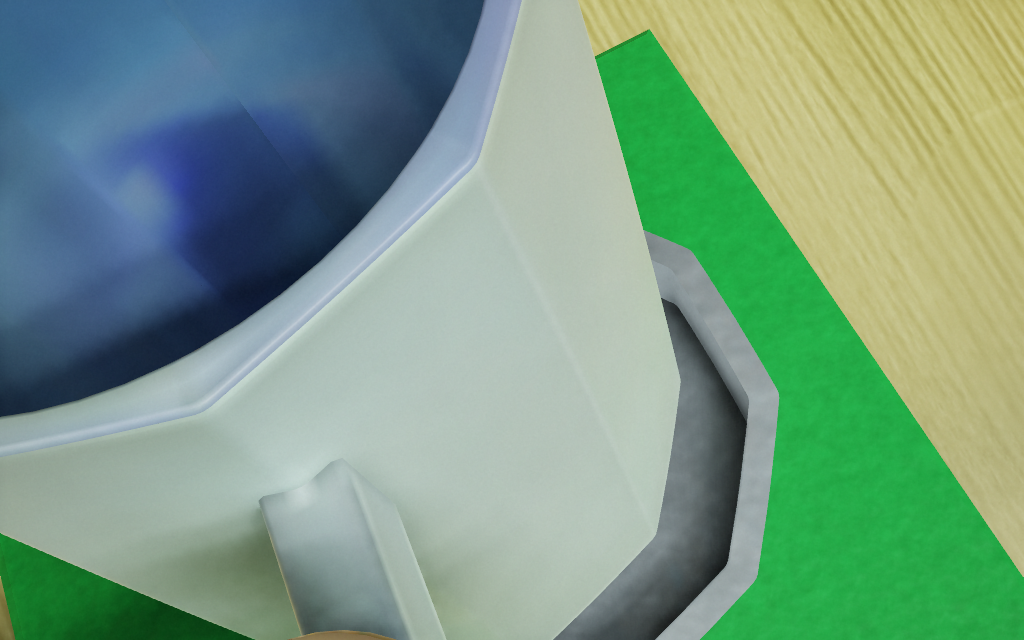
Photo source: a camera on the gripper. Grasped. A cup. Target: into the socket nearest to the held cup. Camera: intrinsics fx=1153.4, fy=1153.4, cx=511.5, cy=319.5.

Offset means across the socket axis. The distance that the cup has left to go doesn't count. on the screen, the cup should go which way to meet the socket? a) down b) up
a
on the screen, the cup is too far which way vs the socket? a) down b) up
b
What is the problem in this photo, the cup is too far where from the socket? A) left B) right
A
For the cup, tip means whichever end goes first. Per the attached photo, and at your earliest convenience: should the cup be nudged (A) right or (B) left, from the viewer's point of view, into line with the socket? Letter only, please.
A
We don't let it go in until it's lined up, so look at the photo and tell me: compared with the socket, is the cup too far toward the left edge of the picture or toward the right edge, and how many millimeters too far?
Toward the left edge, 7 mm
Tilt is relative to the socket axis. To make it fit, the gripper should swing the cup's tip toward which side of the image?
Left
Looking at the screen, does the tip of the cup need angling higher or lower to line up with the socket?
Higher
